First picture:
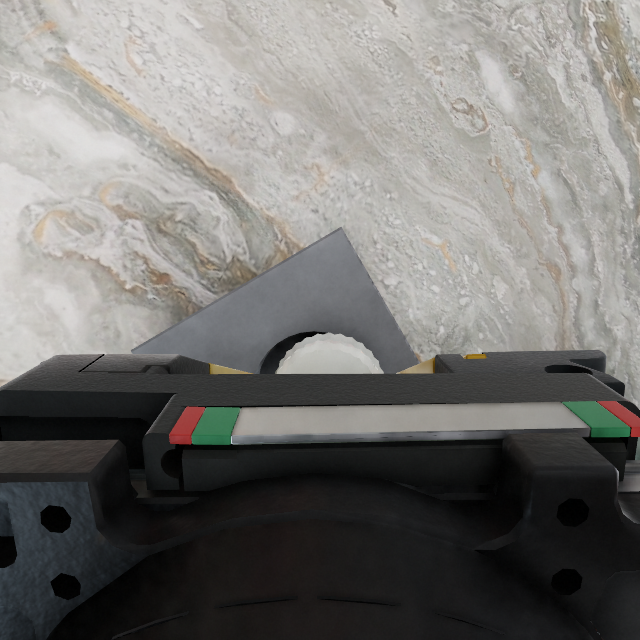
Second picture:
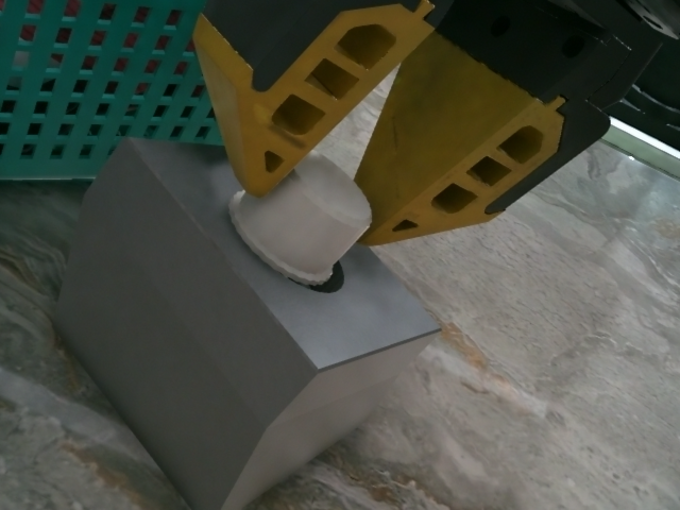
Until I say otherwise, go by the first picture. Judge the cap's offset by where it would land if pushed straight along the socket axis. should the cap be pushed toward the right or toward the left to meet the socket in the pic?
toward the left

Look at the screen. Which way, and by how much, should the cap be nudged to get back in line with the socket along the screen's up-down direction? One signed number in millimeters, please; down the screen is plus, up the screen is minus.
+1.5 mm

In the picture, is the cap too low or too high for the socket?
It's too high in the picture.
